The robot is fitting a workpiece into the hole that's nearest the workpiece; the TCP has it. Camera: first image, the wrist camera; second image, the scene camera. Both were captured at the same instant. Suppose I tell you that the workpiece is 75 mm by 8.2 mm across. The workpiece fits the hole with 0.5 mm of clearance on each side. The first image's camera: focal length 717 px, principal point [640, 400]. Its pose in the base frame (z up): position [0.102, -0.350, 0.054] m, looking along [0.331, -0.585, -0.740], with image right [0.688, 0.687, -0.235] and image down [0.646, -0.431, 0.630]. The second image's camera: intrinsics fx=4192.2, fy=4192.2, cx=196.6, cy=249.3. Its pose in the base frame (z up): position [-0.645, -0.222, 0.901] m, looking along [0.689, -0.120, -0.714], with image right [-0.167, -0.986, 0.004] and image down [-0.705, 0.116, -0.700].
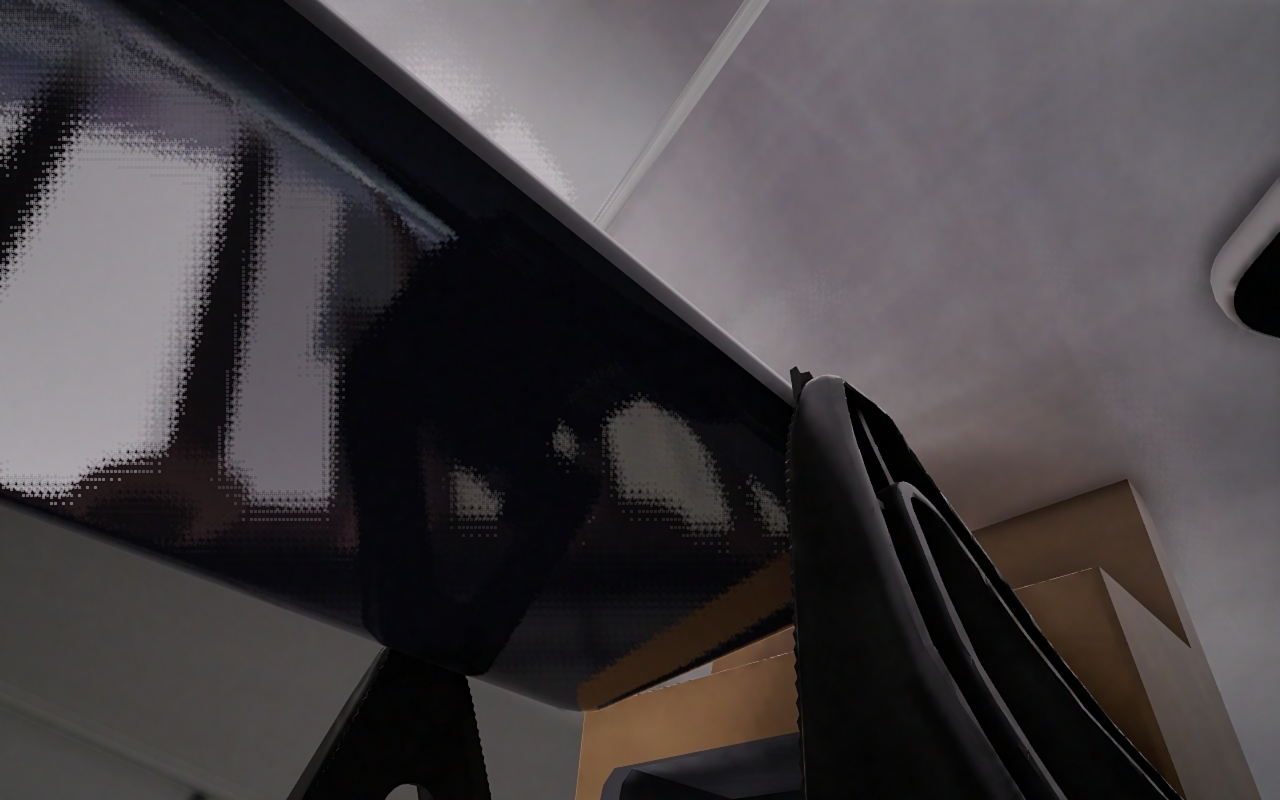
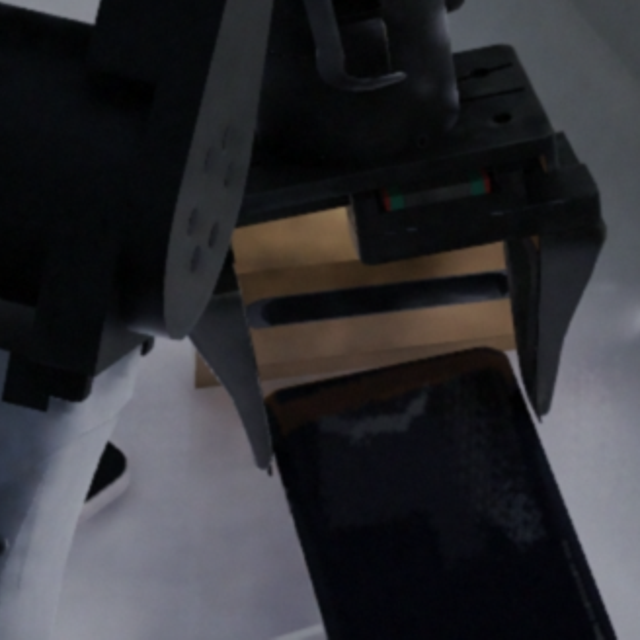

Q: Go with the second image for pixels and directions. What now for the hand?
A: Twist the workpiece 6.3 degrees clockwise, as seen from its back end. Move the workpiece 9.6 mm to the right and 12.8 mm toward the viewer. Then guide it straight in.
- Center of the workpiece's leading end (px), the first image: [738, 635]
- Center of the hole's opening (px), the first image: [782, 771]
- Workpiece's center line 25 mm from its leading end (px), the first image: [619, 574]
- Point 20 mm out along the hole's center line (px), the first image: [694, 740]
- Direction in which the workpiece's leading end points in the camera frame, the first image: [0.72, 0.49, 0.50]
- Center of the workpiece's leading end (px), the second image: [380, 373]
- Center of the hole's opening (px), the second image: [386, 298]
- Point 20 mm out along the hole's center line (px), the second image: [400, 334]
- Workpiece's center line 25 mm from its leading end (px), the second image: [396, 421]
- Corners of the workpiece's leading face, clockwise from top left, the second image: [265, 387], [490, 340], [492, 358], [268, 405]
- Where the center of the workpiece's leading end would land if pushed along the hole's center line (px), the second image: [369, 342]
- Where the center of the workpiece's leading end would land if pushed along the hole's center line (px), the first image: [804, 667]
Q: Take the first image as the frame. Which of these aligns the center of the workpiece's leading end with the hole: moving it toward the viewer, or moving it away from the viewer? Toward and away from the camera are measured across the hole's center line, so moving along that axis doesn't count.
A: Toward
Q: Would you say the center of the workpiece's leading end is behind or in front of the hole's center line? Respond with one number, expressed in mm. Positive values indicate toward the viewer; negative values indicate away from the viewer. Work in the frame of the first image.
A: -1.8
